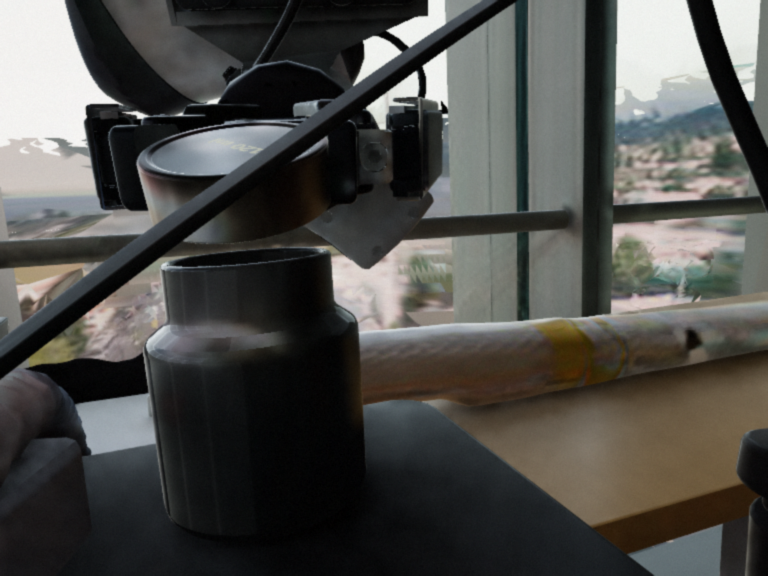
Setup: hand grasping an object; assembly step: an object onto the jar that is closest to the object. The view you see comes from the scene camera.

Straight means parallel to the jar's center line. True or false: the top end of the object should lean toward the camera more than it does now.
False
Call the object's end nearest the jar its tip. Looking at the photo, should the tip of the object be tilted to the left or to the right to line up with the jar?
To the left.
